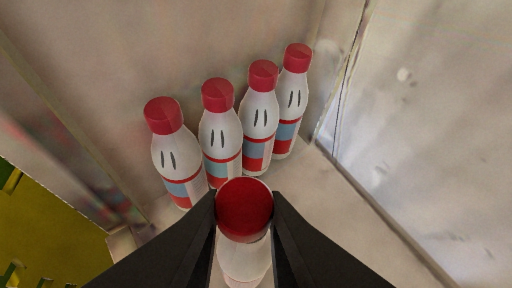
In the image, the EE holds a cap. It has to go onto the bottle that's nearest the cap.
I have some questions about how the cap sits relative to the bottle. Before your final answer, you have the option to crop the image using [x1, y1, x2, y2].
[190, 178, 300, 288]
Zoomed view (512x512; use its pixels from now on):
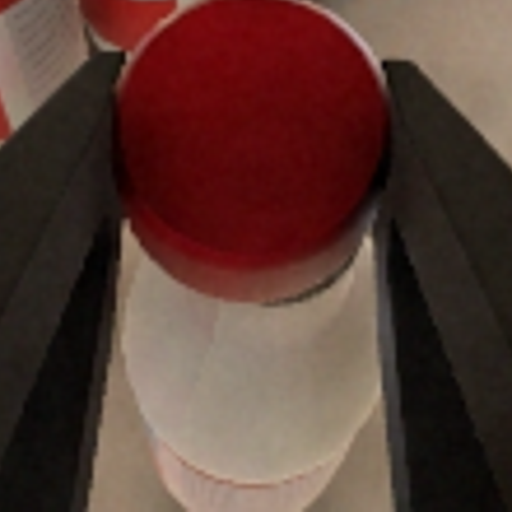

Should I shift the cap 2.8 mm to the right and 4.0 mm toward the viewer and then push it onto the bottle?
No. That move goes the wrong way. Tilt the cap's rear end 5° away from the viewer, pivoting on its lower end. Shift the cap 2.8 mm to the right and 4.0 mm away from the viewer. Then slide it straight on.

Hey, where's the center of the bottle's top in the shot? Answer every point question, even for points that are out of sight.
(274, 208)

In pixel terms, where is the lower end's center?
(251, 163)

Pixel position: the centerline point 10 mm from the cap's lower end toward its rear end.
(252, 132)

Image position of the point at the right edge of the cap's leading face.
(384, 176)

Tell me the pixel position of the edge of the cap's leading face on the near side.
(235, 303)

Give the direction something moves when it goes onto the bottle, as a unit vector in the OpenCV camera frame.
[-0.06, 0.57, 0.82]

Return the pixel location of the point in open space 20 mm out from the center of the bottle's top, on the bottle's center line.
(282, 144)

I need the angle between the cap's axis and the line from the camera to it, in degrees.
15

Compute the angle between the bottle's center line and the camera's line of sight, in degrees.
18

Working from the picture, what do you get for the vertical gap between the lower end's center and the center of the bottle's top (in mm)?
24.9

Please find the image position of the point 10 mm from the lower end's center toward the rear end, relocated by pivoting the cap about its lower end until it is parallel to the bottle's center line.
(254, 123)

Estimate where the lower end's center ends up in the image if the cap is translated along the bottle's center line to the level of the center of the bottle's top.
(245, 241)
